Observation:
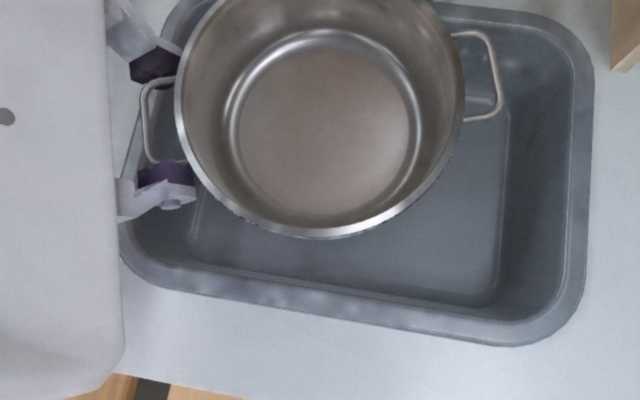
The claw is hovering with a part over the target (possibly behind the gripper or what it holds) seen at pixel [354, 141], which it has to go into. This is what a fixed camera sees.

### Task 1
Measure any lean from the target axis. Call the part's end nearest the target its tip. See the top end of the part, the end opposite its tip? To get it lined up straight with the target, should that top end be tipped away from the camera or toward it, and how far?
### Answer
Away from the camera, 5 degrees.

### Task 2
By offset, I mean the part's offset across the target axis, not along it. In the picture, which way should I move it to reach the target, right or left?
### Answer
right

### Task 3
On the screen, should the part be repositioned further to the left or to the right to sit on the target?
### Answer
It should be repositioned further to the right.

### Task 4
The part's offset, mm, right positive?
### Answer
-16 mm

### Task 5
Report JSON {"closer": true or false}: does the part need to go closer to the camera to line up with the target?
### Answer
{"closer": true}
